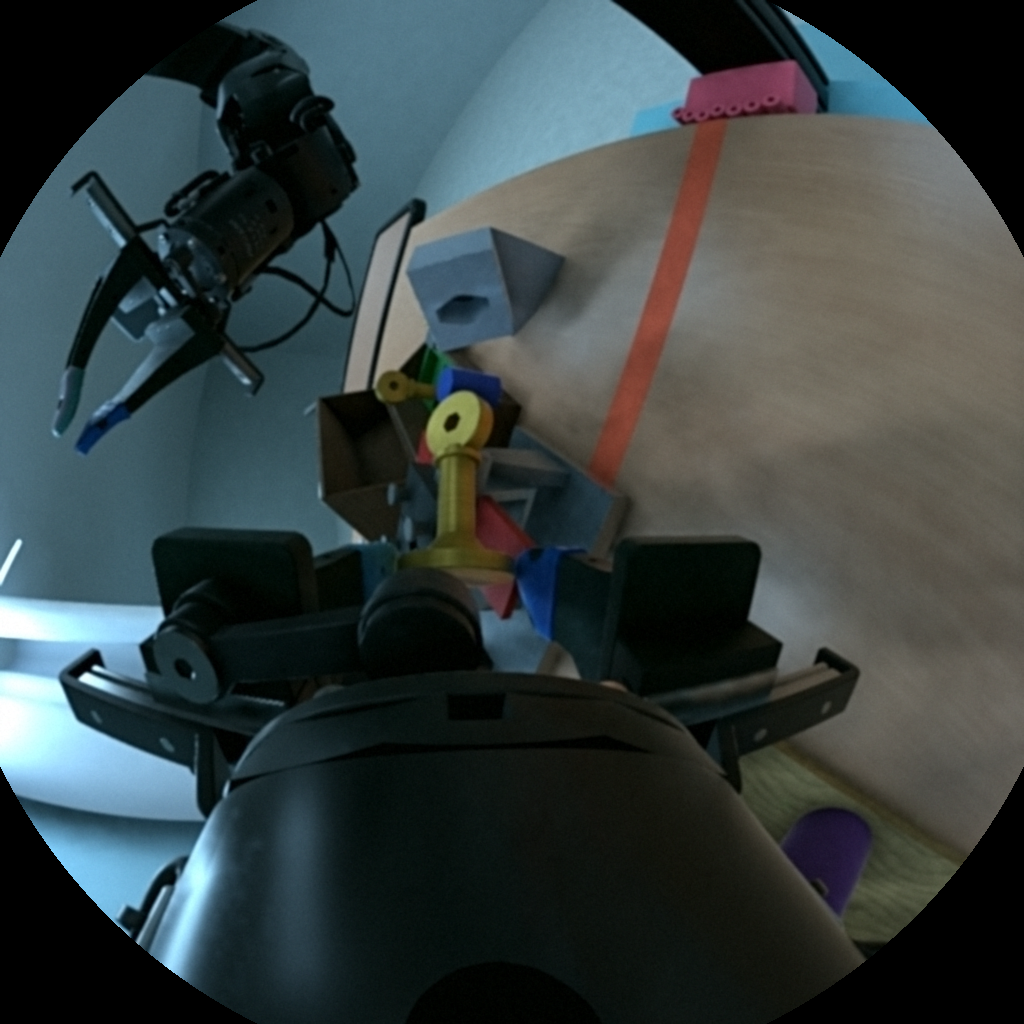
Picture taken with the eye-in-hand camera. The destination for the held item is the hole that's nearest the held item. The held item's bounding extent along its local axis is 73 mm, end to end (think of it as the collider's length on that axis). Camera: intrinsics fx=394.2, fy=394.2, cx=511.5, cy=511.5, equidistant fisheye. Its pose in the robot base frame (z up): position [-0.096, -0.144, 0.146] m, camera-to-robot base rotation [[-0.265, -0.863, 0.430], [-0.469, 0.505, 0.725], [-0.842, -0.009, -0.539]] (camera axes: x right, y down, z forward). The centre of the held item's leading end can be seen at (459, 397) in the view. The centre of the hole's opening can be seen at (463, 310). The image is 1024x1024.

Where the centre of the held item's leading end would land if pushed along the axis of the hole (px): (462, 309)

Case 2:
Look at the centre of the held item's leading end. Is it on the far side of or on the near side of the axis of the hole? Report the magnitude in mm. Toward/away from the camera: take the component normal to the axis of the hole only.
0.0 mm

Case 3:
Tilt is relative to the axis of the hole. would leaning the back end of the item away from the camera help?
no

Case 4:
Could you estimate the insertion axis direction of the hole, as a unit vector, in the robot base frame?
[0.98, 0.00, -0.22]
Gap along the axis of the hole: 76.1 mm
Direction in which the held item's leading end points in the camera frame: [-0.04, -0.94, 0.33]
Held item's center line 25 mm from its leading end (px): (457, 451)

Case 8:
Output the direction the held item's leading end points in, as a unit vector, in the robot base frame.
[0.97, -0.22, -0.14]

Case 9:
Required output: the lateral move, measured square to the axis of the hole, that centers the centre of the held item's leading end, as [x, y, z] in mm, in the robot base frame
[-0.1, -0.2, -0.4]
